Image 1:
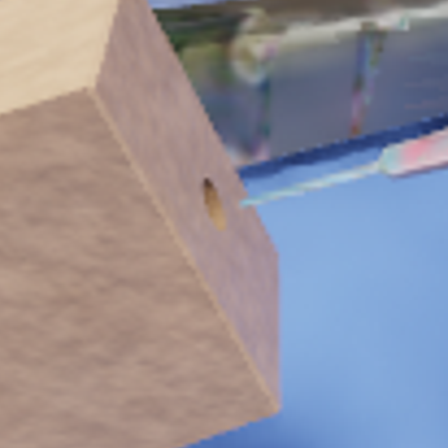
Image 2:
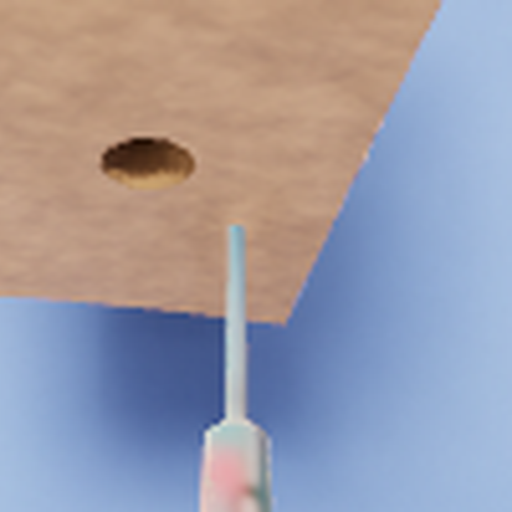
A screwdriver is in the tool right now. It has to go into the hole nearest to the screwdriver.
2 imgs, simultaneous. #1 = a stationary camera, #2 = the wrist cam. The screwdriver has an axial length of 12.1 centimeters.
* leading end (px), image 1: (242, 203)
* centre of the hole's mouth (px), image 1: (213, 204)
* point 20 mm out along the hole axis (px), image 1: (372, 151)
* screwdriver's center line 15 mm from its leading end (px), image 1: (356, 173)
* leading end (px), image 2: (236, 228)
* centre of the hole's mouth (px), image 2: (147, 163)
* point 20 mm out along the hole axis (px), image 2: (140, 372)
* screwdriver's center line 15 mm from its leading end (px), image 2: (237, 386)
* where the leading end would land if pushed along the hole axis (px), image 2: (236, 221)
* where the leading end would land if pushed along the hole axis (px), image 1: (236, 205)
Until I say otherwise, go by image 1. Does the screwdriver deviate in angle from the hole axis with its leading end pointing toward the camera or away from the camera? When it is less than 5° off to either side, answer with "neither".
neither
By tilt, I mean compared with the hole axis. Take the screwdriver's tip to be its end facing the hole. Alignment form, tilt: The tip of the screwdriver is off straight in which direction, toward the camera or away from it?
The tip is off straight by 4° toward the camera.
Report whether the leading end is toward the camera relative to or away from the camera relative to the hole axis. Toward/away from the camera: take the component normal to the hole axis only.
away
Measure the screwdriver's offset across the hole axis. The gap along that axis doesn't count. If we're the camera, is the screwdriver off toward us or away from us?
away from us
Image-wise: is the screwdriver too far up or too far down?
Too far down
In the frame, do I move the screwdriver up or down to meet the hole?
up
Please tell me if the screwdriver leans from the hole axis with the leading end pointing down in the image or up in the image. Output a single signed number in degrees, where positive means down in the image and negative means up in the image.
-4
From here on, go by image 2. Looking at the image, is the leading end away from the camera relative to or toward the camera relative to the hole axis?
away
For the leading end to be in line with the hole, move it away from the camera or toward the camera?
toward
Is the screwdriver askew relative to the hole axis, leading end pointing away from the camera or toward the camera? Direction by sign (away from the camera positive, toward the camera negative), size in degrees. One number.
-5
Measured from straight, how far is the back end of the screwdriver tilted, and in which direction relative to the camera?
5°, away from the camera
